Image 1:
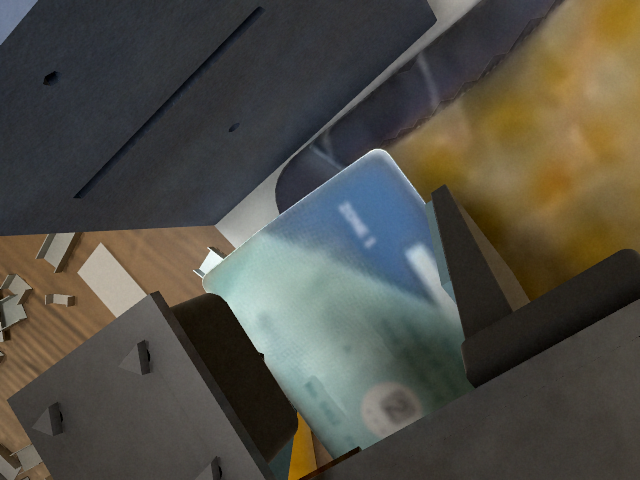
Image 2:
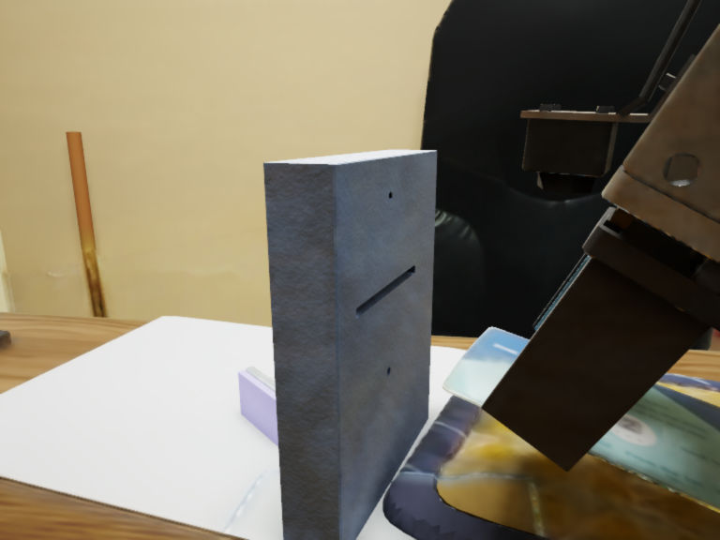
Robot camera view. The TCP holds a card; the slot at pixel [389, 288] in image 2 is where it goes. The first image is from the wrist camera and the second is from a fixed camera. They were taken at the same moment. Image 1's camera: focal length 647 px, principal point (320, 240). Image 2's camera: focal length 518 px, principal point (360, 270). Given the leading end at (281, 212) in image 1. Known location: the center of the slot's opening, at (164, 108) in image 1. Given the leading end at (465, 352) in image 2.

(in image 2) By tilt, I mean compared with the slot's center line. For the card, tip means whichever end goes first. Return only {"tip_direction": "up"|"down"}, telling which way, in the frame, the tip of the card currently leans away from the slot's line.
{"tip_direction": "up"}
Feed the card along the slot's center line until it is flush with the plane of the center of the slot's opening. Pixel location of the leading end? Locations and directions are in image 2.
(389, 339)
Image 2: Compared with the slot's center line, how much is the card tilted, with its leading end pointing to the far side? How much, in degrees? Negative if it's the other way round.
+0.3
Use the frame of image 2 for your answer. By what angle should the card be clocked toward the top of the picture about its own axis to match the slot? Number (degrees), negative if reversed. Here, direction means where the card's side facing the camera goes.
+1.2
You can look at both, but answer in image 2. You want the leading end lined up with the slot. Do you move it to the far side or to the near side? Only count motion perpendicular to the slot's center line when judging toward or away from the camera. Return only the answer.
Near side
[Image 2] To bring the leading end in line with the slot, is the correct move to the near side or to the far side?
Near side
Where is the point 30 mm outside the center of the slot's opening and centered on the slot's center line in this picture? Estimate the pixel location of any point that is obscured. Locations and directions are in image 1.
(239, 207)
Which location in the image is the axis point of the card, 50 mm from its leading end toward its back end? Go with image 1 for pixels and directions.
(396, 366)
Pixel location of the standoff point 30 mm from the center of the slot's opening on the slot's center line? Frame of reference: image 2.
(463, 297)
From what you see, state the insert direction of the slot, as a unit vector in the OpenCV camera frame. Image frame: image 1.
[-0.61, -0.78, 0.17]
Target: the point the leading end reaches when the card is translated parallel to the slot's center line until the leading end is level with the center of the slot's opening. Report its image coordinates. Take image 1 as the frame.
(210, 120)
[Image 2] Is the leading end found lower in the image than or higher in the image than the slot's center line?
Lower
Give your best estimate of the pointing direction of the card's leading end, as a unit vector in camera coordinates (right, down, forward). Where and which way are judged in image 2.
[-0.86, -0.31, 0.40]
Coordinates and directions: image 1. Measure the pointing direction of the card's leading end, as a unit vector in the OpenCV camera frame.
[-0.59, -0.80, -0.05]
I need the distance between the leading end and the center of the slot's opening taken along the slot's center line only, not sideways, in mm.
31.8 mm
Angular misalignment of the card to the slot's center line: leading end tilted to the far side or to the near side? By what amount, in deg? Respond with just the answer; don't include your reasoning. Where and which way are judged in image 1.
Near side, 12.4°
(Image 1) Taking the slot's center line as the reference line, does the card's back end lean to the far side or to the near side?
Far side
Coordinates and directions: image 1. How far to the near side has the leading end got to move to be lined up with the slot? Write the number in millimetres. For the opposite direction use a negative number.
+21.0
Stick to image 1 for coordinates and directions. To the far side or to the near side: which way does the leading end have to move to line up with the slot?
Near side
